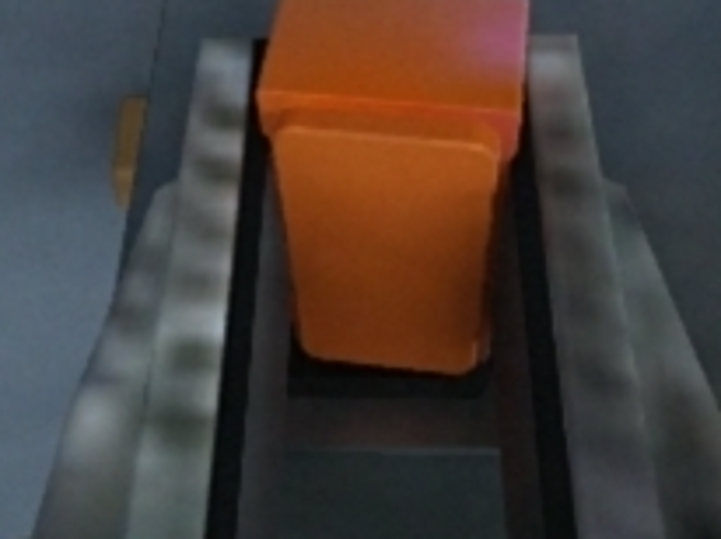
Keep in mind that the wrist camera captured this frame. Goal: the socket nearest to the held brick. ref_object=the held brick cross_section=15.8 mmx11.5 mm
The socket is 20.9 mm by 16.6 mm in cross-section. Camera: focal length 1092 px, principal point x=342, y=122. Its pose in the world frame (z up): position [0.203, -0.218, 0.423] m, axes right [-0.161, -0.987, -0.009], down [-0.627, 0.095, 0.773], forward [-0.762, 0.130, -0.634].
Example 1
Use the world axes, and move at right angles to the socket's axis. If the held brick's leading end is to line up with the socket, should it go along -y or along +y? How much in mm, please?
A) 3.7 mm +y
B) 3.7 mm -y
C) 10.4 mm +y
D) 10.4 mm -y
A

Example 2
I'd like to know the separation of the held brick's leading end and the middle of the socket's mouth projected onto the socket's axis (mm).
4.1 mm

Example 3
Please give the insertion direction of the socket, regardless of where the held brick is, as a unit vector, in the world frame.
[-0.99, 0.14, 0.00]

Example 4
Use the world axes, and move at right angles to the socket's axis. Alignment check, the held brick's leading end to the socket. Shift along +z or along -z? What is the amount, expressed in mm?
-z, 4.2 mm

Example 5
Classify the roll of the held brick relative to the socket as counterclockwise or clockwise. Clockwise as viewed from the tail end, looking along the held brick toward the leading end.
clockwise

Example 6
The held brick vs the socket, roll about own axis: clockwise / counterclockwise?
clockwise

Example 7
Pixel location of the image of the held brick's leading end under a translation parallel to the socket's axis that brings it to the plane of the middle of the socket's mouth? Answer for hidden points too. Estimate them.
x=394, y=334

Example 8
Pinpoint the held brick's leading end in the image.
x=395, y=310

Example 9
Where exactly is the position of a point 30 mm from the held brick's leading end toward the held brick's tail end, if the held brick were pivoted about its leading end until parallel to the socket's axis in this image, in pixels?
x=402, y=68

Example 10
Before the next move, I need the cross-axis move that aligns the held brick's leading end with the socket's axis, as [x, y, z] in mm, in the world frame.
[0.5, 3.7, -4.2]

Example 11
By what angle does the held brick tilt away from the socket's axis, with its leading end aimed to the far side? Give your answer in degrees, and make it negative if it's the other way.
+0.7

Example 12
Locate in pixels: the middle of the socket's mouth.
x=351, y=291

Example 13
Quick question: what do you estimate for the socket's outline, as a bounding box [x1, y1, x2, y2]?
[225, 214, 474, 378]

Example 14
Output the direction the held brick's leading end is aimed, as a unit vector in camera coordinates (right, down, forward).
[0.04, 0.63, 0.78]

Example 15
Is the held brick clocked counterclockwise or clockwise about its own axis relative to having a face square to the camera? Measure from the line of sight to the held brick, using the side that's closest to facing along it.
clockwise

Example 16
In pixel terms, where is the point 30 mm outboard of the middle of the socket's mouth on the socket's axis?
x=343, y=62

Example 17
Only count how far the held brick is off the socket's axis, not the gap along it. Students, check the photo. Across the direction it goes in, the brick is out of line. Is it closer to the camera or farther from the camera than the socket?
Closer

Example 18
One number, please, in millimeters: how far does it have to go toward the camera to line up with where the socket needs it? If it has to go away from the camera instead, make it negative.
-4.2 mm

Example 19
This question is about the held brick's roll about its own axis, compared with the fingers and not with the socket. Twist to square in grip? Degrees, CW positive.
-7.0°

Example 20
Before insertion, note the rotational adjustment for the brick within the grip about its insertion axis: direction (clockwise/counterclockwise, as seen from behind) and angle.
Counterclockwise, 7.0°
